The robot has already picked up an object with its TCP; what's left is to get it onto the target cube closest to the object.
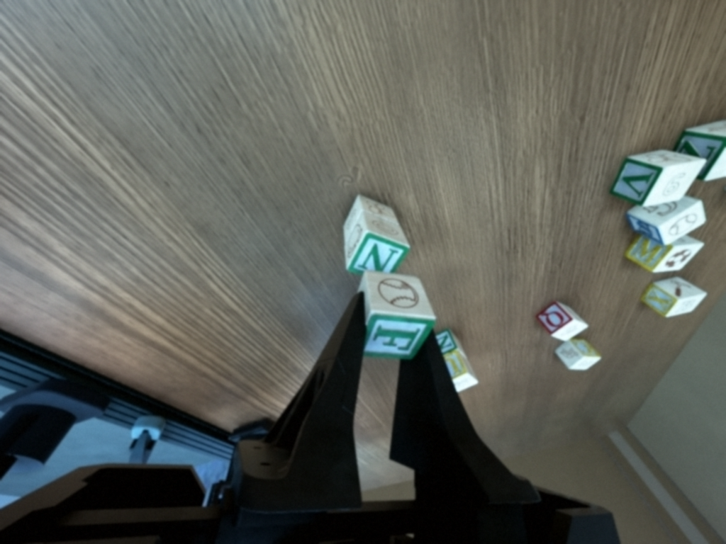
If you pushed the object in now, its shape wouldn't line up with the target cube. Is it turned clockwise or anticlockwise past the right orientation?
It's turned anticlockwise past it.
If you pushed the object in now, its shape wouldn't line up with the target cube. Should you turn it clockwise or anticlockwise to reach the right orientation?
Turn it clockwise.
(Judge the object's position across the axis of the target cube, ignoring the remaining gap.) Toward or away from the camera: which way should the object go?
Toward the camera
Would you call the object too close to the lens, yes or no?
No
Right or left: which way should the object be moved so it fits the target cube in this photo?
right
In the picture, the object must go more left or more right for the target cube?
More right
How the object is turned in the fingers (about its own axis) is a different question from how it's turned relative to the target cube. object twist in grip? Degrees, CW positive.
-12°
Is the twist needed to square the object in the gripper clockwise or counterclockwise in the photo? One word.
clockwise
